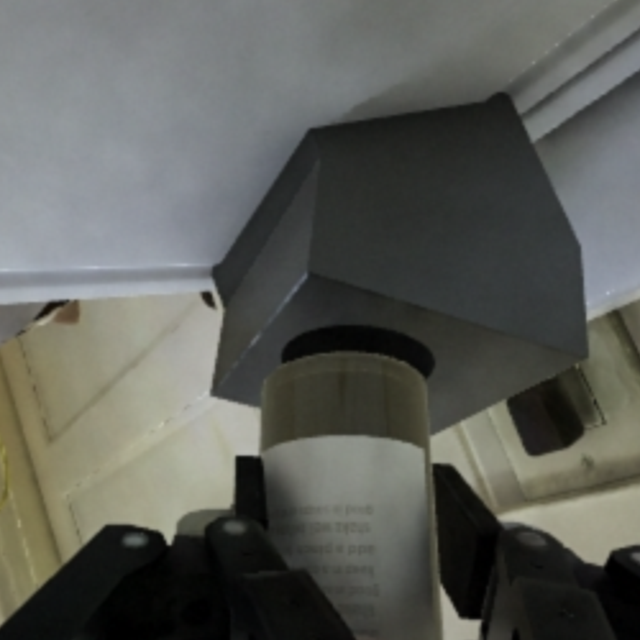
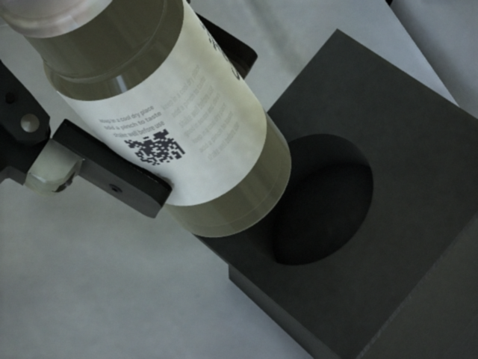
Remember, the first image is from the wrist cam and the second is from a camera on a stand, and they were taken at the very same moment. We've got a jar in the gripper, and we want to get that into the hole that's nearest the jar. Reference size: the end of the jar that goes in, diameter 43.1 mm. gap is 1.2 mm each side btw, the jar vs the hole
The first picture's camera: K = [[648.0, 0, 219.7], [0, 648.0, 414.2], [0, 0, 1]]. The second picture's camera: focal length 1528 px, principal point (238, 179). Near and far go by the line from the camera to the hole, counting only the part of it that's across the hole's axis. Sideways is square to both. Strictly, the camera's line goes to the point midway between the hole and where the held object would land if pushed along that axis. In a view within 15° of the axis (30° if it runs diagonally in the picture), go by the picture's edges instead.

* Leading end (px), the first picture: (341, 383)
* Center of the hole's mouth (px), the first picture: (355, 363)
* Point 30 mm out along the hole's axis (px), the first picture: (348, 456)
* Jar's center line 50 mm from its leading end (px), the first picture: (345, 573)
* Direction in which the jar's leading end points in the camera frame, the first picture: [0.05, -0.94, 0.35]
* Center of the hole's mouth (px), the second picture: (306, 198)
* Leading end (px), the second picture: (230, 179)
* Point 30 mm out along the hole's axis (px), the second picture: (263, 156)
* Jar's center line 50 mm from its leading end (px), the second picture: (160, 92)
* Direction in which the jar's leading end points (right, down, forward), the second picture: [0.40, 0.50, 0.77]
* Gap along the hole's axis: 16 mm
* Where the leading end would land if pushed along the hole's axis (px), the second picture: (253, 201)
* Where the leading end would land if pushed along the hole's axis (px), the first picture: (346, 331)
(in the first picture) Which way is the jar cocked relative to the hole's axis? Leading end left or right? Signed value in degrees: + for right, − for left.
-5
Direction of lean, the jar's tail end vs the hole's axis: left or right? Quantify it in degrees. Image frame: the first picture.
Right, 5 deg
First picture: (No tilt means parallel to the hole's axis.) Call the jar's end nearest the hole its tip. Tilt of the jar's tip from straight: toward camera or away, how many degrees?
Toward, 2°
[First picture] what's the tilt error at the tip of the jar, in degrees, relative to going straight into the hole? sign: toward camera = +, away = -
+2°
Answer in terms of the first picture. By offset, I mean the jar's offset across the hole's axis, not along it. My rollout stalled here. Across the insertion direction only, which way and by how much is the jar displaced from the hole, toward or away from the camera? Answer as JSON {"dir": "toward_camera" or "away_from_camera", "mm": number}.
{"dir": "toward_camera", "mm": 19}
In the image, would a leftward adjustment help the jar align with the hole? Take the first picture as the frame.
No
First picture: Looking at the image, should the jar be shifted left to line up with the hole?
No
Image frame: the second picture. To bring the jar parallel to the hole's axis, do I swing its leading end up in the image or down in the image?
Up
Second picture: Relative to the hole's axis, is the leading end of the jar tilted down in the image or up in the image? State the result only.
Down
